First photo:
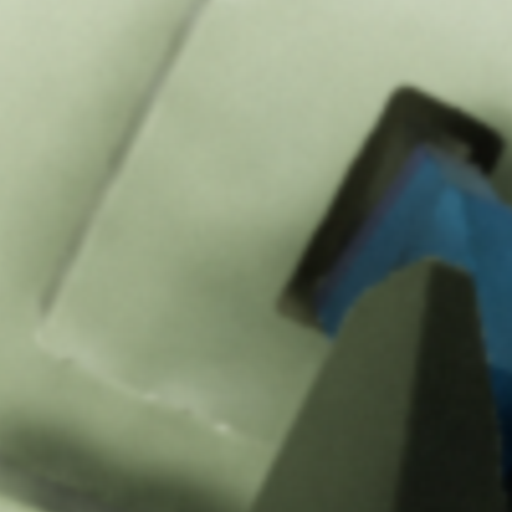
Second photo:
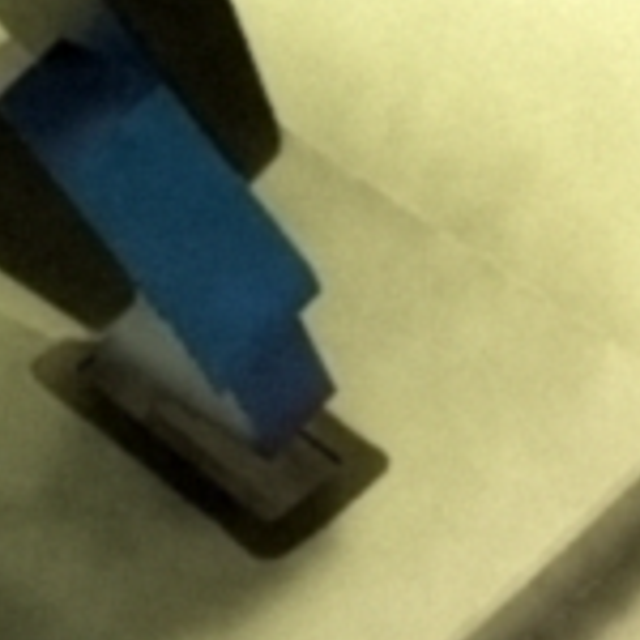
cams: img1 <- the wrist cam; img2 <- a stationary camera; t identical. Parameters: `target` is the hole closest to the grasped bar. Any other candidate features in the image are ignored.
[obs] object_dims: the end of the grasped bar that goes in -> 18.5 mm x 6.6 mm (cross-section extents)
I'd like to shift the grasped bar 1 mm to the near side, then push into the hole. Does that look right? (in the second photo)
Not yet. Tilt the grasped bar's tail end 20° right, pivoting on its leading end. Then make that move, and push it straight in.
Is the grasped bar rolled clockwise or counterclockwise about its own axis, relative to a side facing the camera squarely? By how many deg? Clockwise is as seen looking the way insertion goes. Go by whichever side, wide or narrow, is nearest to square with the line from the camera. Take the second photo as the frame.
counterclockwise, 23°
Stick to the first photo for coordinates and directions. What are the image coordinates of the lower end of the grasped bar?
(393, 234)
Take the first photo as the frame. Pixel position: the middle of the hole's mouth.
(391, 223)
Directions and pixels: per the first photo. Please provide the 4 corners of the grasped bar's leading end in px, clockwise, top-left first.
(421, 140), (478, 166), (368, 320), (311, 301)
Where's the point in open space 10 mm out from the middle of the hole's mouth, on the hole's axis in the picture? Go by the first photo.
(416, 254)
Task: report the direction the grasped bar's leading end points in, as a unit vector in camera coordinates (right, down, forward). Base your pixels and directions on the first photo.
[-0.36, -0.57, 0.74]
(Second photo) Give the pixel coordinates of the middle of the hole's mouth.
(207, 414)
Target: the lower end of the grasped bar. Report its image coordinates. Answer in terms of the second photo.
(210, 372)
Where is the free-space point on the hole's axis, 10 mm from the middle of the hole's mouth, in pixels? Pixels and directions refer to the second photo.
(206, 316)
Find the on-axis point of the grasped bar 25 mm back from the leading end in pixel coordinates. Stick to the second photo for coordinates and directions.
(66, 117)
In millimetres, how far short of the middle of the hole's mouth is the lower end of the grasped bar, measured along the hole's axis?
4 mm
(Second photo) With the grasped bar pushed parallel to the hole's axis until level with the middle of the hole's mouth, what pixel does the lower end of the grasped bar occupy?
(210, 408)
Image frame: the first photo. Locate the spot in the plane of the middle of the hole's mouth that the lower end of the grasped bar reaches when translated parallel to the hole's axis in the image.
(385, 223)
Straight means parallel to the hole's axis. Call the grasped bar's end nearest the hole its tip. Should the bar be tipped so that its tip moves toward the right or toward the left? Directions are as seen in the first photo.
Its tip should move toward the right.
